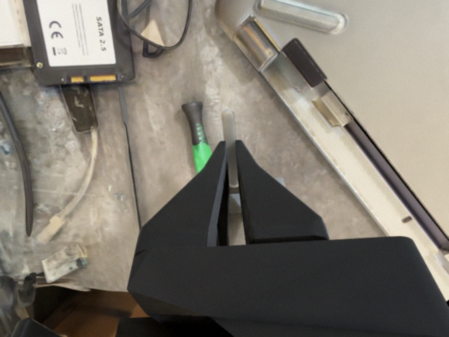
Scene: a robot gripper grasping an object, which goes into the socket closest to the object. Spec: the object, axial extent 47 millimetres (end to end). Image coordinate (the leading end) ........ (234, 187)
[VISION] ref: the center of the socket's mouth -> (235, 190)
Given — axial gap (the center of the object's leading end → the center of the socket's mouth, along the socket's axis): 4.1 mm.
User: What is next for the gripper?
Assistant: Shift the object 2 mm to the far side. Then slide it straight in.

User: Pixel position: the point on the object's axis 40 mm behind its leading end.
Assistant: (228, 123)

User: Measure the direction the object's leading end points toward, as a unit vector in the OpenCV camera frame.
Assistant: [0.09, 0.81, 0.58]

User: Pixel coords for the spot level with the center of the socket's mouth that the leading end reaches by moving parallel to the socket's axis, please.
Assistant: (235, 193)

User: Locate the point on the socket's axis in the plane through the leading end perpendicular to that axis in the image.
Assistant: (234, 184)

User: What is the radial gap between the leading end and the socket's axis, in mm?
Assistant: 2 mm
